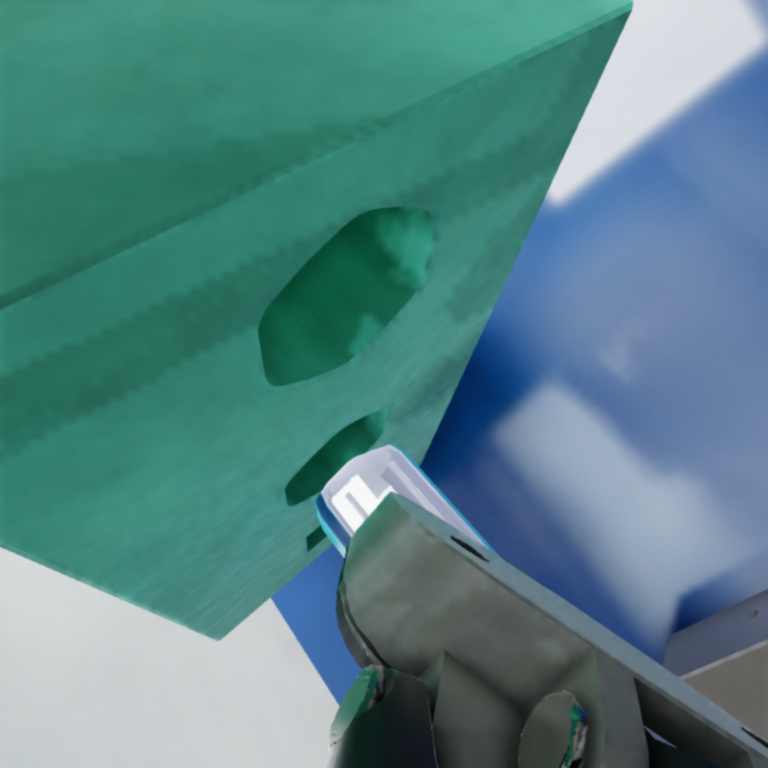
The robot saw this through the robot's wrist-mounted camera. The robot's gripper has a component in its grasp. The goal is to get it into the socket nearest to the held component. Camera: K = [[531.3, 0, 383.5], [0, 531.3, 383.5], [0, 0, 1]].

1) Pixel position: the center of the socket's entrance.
x=338, y=458
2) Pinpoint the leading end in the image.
x=350, y=474
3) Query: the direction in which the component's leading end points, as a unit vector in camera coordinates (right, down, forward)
[-0.63, -0.67, 0.40]
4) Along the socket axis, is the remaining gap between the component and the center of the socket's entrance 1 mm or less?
no
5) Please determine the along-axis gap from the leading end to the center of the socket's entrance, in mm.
4.4 mm
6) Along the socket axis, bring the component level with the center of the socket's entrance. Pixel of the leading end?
x=336, y=458
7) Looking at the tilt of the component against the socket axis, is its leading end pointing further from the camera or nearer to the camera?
further
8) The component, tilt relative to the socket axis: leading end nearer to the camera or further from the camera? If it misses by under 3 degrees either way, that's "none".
further
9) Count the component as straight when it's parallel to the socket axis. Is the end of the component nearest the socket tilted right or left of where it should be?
right
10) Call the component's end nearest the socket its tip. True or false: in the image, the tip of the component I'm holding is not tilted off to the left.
True
